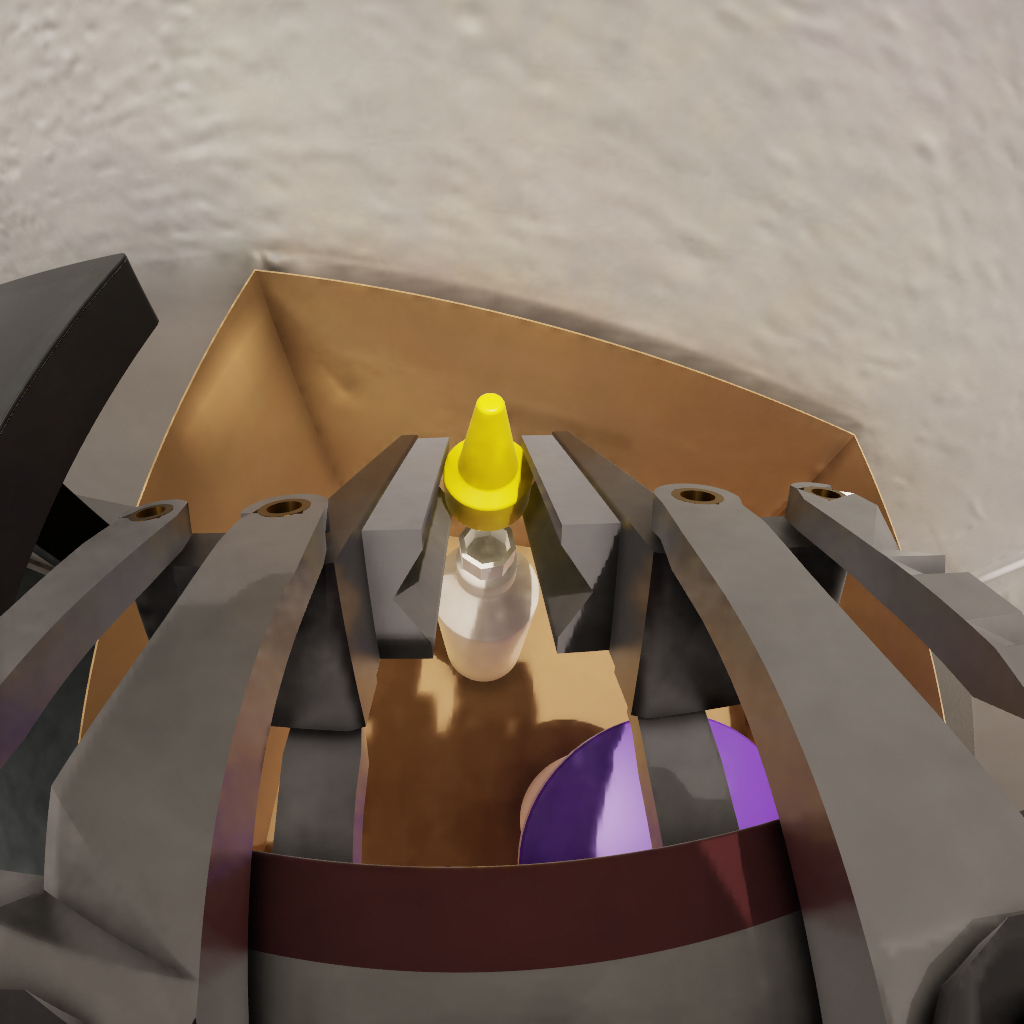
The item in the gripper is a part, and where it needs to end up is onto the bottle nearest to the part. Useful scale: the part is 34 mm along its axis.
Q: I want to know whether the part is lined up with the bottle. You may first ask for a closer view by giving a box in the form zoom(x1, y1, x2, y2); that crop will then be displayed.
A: zoom(320, 360, 610, 650)
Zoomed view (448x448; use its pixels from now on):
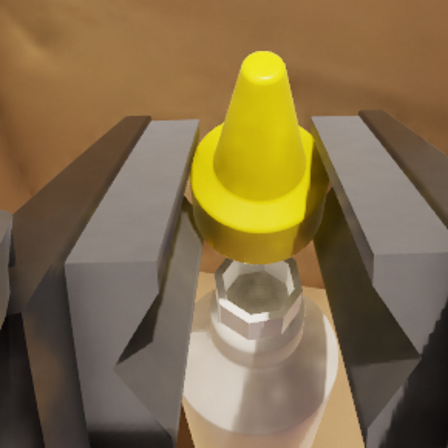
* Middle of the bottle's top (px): (258, 282)
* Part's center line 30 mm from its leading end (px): (262, 85)
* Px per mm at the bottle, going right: 5.8
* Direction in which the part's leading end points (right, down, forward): [-0.06, 0.47, 0.88]
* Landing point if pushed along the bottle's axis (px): (256, 259)
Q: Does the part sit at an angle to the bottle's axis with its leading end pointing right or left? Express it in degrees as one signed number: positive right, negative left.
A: 0
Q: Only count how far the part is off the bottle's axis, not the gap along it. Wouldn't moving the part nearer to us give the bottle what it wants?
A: Yes
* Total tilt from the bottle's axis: 0 degrees
